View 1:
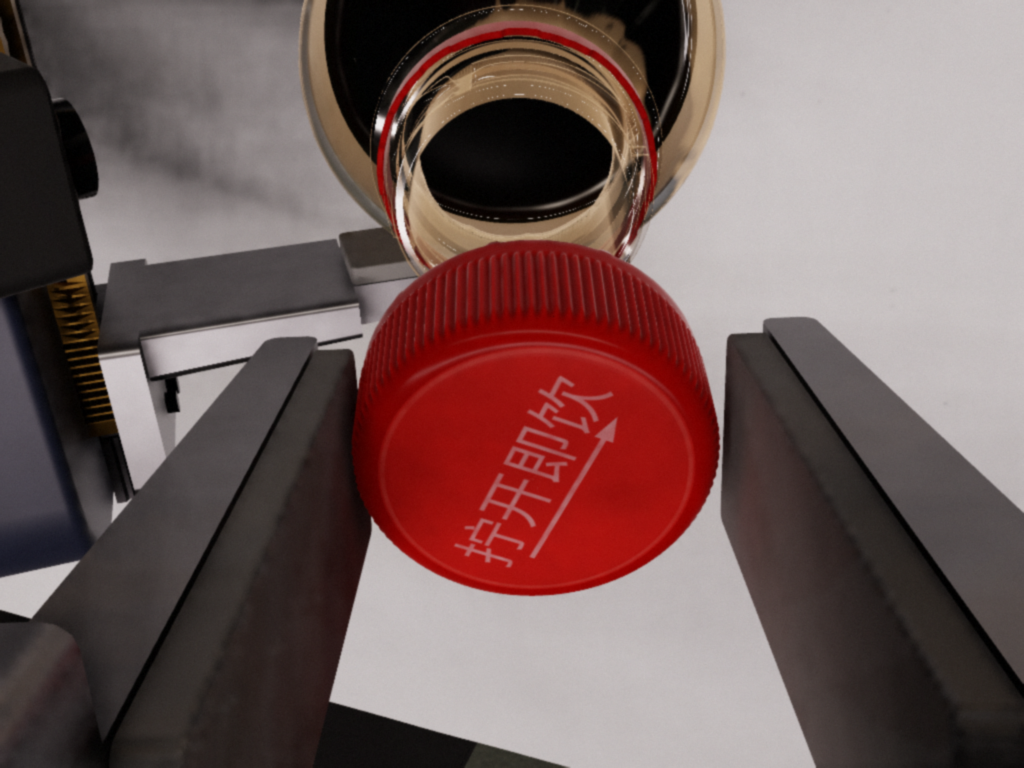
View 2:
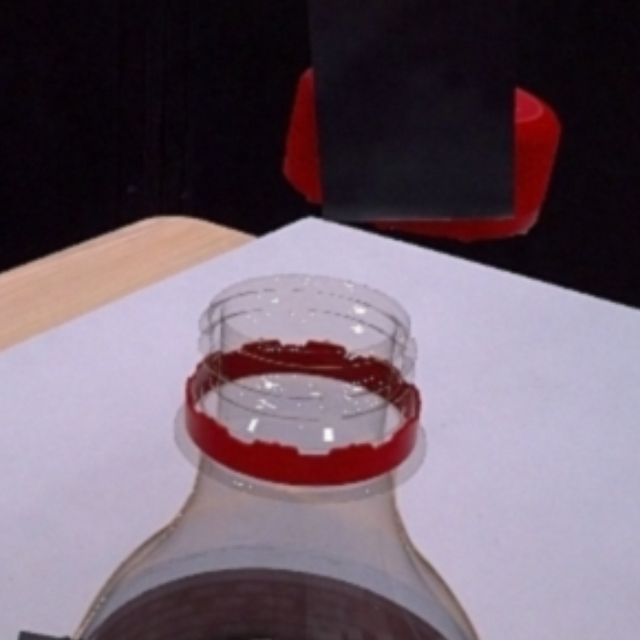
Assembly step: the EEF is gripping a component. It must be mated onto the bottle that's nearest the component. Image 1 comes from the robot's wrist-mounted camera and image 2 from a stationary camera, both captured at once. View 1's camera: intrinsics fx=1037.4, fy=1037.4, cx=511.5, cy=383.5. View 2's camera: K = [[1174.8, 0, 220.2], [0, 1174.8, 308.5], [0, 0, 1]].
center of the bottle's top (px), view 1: (518, 210)
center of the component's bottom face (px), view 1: (531, 386)
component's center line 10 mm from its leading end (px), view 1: (535, 458)
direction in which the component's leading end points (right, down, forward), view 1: [-0.01, -0.58, 0.81]
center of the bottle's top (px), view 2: (309, 312)
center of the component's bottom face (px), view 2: (408, 192)
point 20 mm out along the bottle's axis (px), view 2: (322, 156)
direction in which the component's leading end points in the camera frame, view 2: [-0.14, 0.89, 0.43]
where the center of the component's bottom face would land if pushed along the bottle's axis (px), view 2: (393, 321)
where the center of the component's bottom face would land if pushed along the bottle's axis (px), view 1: (527, 306)
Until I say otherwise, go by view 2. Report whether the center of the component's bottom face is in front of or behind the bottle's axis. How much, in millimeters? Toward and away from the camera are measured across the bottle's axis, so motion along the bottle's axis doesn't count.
0.3 mm in front
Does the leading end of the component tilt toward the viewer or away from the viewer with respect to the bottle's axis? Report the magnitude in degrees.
0°
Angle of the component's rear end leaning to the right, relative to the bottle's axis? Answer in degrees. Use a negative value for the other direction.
6
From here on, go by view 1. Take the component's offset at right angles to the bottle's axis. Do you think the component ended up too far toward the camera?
No
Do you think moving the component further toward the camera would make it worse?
No
